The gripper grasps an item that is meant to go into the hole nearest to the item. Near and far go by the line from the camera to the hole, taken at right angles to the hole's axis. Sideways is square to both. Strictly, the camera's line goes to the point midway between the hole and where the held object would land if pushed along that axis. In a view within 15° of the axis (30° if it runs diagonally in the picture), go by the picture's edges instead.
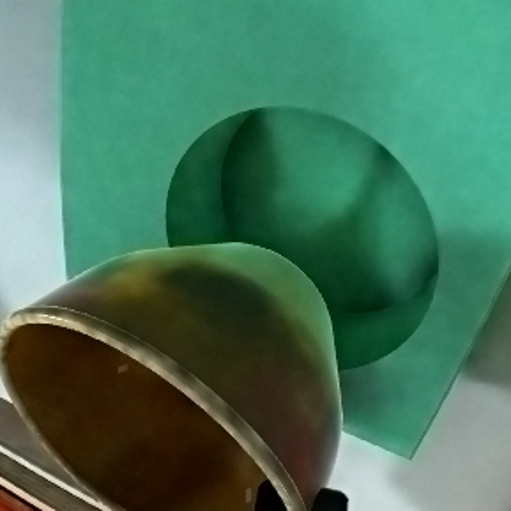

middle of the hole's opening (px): (291, 251)
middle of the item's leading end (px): (263, 307)
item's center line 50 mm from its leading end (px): (136, 461)
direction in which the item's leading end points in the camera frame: [0.48, -0.67, 0.57]
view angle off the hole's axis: 34°
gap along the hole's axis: 3.2 mm
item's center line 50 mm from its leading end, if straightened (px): (149, 449)
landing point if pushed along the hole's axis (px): (268, 300)
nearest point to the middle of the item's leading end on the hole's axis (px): (285, 257)
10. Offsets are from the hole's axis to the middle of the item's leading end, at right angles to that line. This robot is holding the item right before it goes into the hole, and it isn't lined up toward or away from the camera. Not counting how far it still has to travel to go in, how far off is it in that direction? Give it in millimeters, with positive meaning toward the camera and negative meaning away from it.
-15.3 mm
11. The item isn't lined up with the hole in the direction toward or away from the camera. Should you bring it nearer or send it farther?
Nearer
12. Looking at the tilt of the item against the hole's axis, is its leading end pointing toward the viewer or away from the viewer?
toward
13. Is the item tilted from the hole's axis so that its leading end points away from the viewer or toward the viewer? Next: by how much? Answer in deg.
toward, 9°
